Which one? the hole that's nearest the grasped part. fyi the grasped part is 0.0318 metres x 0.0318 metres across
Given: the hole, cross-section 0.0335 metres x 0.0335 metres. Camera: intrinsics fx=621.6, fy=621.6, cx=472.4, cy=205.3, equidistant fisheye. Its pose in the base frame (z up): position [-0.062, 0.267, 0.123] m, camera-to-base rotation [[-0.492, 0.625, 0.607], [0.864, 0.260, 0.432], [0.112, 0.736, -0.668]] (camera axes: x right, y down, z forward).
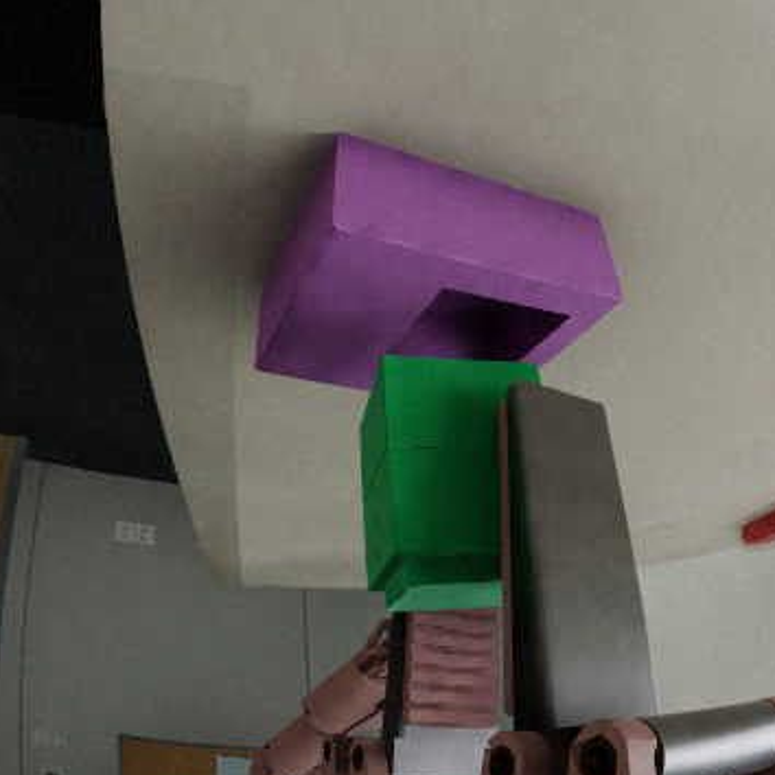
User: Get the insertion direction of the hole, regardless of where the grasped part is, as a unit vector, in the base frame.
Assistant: [0.00, 0.00, -1.00]
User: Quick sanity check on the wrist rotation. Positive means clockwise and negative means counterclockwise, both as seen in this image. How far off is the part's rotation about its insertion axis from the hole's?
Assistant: -13°
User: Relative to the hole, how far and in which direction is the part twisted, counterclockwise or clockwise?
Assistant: It's twisted 13° counterclockwise.
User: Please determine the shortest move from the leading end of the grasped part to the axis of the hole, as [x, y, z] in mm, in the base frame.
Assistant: [0.1, 9.8, 0.0]
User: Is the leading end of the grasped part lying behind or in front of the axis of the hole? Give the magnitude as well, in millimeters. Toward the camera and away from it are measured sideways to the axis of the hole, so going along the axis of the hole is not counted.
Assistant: 5.2 mm in front
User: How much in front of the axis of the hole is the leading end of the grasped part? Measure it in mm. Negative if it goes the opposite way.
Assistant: 5.2
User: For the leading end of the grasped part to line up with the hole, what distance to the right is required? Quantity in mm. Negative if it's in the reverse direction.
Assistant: 8.3
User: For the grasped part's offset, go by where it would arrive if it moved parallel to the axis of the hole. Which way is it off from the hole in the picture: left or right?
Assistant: Left
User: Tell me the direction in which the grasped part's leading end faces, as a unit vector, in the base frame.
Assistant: [0.07, 0.02, -1.00]
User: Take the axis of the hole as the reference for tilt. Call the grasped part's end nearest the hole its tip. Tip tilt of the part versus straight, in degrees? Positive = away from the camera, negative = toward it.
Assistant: +4°
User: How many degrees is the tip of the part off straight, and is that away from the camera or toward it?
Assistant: 4°, away from the camera
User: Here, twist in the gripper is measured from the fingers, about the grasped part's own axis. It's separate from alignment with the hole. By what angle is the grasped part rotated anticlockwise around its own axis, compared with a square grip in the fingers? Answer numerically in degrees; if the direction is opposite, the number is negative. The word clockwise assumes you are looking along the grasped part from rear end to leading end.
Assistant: 14
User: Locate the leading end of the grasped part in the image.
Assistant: (443, 398)
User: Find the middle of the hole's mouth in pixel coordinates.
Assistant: (473, 339)
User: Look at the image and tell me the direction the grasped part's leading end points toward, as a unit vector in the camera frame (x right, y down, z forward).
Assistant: [-0.13, -0.68, 0.72]
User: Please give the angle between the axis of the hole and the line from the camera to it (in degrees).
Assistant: 60
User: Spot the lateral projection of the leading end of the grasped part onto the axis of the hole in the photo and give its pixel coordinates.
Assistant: (482, 404)
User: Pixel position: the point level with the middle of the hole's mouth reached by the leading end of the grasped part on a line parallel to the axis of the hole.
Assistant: (436, 332)
